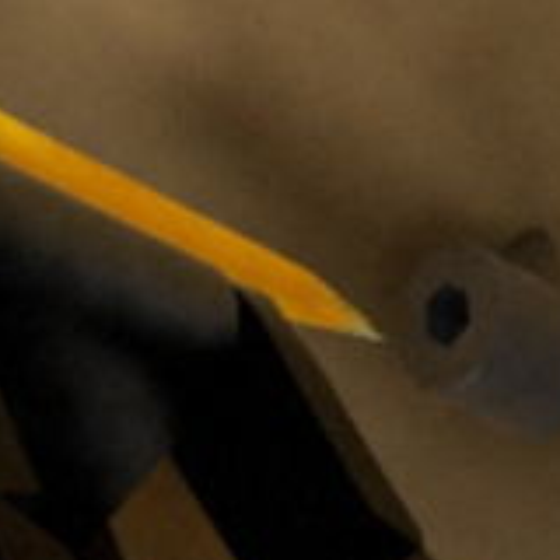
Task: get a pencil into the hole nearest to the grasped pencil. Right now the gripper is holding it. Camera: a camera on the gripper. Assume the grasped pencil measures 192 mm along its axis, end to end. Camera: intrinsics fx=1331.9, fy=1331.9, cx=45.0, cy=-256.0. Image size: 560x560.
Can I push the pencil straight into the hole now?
Not yet. Swing the pencil's tail end 6.9° to the far side, pivoting on its leading end. Move the pencil 7 mm toward the top of the picture and 2 mm to the far side. Then guide it straight in.
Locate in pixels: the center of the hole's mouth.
[446, 313]
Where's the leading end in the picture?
[385, 338]
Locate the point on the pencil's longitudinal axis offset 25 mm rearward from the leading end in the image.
[262, 277]
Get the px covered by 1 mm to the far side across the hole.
4.6
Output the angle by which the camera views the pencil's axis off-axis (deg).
45.1
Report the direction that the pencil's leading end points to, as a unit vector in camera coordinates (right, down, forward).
[0.78, 0.51, 0.37]
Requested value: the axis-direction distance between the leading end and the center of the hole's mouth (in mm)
10
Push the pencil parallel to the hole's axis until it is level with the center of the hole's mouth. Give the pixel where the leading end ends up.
[435, 364]
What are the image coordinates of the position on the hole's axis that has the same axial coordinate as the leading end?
[397, 288]
